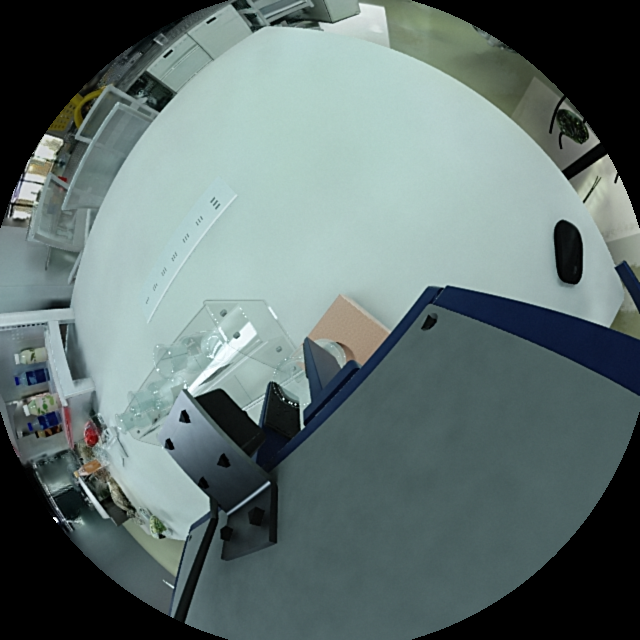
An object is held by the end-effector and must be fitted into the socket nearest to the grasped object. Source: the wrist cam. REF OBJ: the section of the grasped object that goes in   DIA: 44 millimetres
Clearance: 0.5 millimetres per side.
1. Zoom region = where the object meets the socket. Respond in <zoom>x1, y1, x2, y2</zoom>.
<zoom>250, 280, 380, 410</zoom>
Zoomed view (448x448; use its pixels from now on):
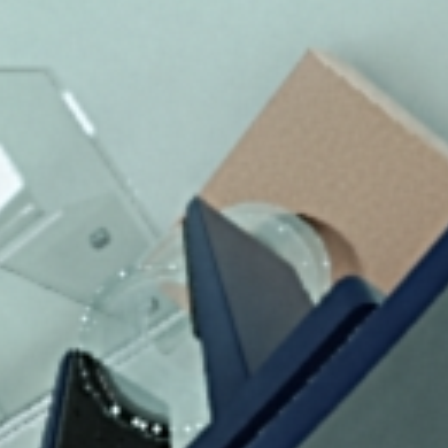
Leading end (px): (258, 275)
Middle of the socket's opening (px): (295, 283)
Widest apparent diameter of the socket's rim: 140 px
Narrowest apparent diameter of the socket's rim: 131 px
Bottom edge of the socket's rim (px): (294, 349)
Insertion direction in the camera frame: [0.27, -0.07, 0.96]
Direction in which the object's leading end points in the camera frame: [0.23, 0.00, 0.97]
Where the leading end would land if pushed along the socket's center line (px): (274, 260)
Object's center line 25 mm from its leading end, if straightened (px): (235, 298)
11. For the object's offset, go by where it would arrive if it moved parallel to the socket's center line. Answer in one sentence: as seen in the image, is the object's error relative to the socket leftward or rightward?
Its error is leftward.
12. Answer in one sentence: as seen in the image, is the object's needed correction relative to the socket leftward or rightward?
Its needed correction is rightward.
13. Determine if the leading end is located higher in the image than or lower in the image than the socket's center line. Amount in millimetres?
7 mm higher
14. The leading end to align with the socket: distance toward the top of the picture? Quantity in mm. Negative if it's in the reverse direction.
-7
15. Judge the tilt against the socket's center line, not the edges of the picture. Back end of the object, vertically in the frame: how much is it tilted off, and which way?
4.5°, up
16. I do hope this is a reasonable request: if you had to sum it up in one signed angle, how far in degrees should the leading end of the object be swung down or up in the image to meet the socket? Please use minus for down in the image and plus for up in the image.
+4.5°
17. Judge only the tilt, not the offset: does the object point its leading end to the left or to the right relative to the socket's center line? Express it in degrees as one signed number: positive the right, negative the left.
-2.4
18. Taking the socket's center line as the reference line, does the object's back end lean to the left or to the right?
Right
